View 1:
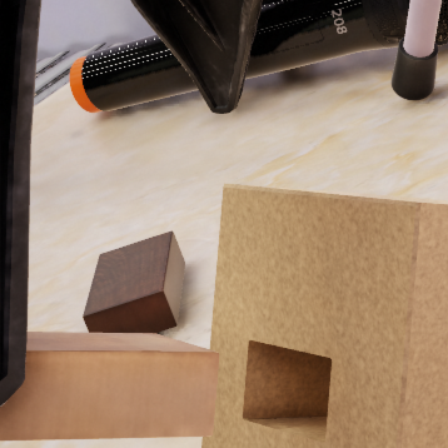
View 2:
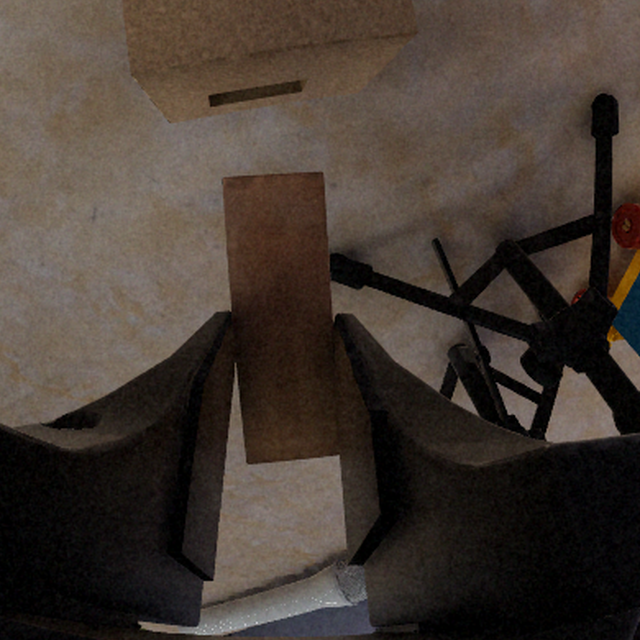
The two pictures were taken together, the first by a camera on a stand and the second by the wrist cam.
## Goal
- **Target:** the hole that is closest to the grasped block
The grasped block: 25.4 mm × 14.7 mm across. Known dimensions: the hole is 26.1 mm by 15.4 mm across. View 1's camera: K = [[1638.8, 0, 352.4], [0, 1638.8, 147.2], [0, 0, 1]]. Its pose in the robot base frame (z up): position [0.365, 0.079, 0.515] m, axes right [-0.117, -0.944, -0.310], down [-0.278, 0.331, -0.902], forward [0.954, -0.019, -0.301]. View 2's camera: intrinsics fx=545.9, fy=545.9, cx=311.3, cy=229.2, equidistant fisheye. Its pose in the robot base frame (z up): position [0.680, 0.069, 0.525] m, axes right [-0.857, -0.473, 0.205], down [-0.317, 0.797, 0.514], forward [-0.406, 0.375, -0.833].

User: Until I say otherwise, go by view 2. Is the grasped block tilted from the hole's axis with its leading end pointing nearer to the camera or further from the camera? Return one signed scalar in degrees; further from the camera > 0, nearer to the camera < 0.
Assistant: 0

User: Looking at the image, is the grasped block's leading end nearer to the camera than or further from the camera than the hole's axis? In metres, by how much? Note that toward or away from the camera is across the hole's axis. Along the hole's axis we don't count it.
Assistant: nearer, 0.0016 m

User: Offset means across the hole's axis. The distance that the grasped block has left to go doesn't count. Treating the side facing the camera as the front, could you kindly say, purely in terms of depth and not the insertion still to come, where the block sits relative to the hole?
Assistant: In front of it

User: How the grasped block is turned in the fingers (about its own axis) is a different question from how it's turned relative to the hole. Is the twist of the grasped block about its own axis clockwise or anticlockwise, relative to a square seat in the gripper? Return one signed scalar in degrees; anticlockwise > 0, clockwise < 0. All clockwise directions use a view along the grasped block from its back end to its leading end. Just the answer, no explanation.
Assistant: -6
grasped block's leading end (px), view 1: (185, 383)
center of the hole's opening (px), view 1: (285, 389)
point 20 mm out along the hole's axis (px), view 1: (196, 391)
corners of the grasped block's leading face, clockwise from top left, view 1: (157, 333), (221, 352), (214, 437), (151, 412)
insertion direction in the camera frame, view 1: [0.78, 0.07, 0.63]
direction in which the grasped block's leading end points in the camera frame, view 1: [0.84, 0.07, 0.53]
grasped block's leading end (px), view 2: (271, 175)
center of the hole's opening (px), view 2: (257, 93)
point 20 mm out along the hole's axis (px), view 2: (270, 166)
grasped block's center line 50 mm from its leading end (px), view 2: (284, 363)
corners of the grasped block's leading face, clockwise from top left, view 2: (221, 176), (324, 171), (316, 174), (223, 180)
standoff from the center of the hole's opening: 0.0225 m
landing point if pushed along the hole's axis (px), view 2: (256, 92)
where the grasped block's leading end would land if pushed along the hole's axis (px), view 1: (286, 381)
